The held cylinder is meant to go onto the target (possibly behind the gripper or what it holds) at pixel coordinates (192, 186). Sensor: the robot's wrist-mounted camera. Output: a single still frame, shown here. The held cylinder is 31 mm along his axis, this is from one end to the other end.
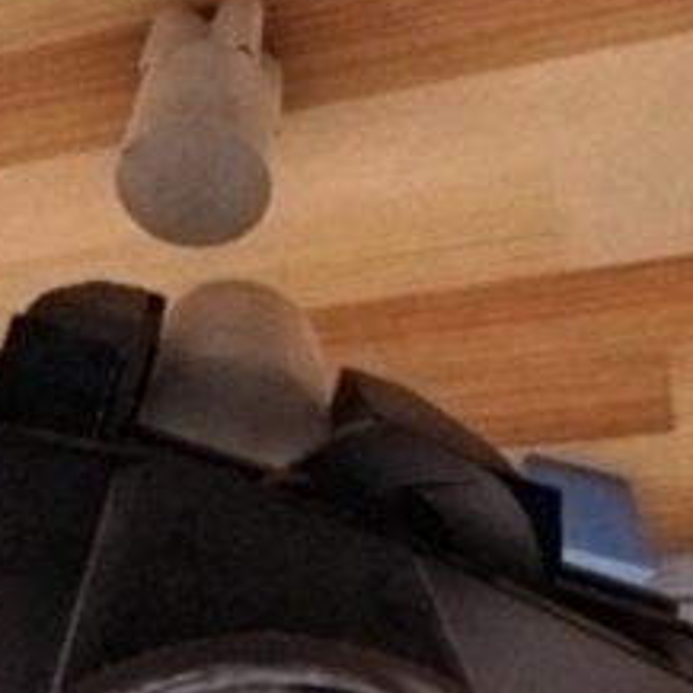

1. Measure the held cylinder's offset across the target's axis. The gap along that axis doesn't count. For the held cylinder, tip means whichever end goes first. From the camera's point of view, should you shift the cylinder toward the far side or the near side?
The near side
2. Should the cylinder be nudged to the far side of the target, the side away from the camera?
No
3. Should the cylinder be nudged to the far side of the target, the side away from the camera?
No
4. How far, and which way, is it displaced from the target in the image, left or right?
11.5 mm right
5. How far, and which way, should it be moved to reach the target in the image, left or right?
11.5 mm left
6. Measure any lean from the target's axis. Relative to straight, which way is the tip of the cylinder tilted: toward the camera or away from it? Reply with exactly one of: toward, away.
away
